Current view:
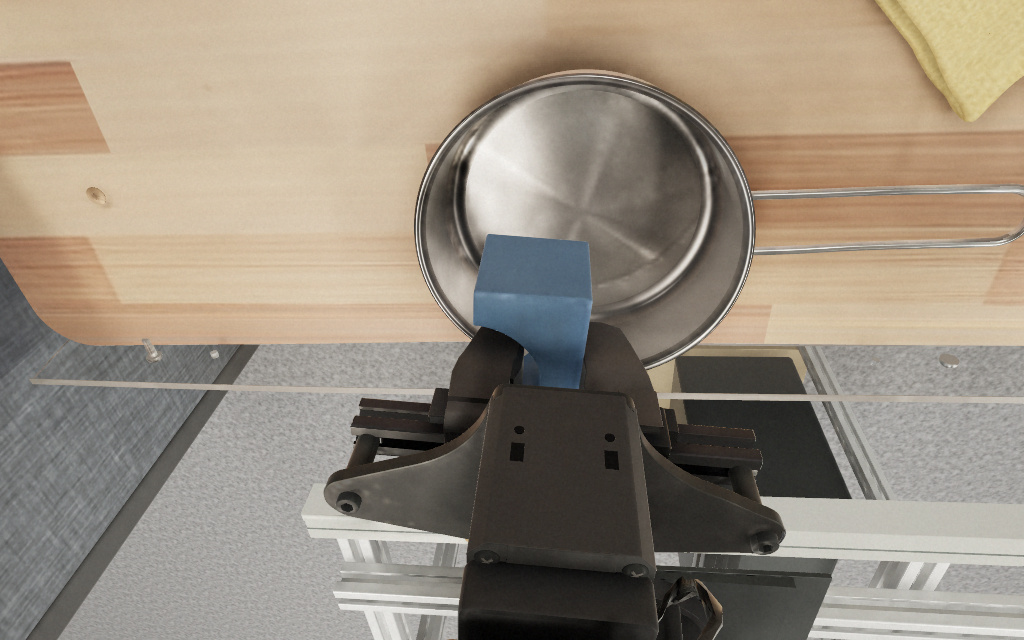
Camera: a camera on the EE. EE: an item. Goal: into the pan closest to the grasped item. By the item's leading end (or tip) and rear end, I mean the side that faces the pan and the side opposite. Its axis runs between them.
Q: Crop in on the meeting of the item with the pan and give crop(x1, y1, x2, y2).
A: crop(200, 0, 820, 620)
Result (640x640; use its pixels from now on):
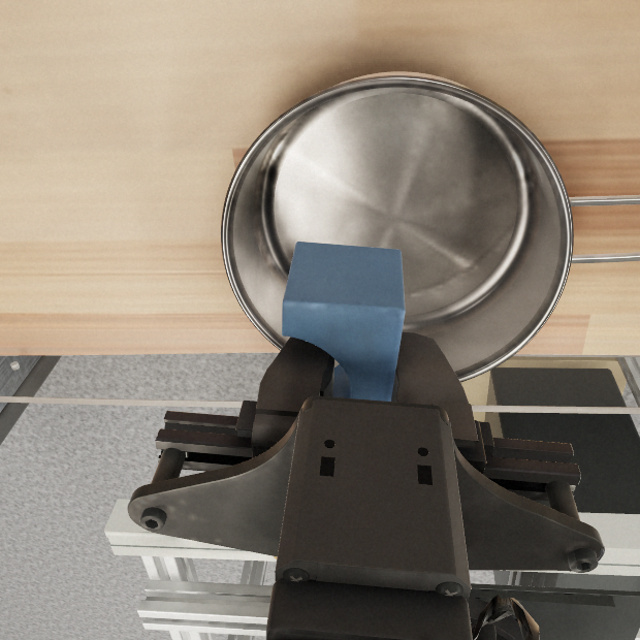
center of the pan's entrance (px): (392, 257)
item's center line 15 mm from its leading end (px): (339, 362)
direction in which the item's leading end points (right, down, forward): [0.07, -0.60, 0.80]
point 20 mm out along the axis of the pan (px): (391, 295)
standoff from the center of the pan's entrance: 0.0018 m
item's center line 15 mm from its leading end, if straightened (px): (337, 362)
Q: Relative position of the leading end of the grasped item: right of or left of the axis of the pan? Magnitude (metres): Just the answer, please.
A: left, 0.0134 m
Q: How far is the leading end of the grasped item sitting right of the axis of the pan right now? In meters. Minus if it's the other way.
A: -0.0134
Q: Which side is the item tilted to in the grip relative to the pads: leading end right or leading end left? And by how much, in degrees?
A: 0°
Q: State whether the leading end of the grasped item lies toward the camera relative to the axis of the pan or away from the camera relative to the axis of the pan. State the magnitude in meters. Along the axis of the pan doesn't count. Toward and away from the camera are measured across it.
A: away, 0.0259 m
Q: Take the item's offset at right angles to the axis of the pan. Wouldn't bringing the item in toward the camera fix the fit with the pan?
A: Yes
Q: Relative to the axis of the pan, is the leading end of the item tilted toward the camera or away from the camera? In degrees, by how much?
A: toward, 1°
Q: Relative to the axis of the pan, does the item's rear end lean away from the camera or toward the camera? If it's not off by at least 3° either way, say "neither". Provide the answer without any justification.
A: neither
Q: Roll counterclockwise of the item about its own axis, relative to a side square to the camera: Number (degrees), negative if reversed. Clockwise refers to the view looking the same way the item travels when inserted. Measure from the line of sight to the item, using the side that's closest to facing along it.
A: 0
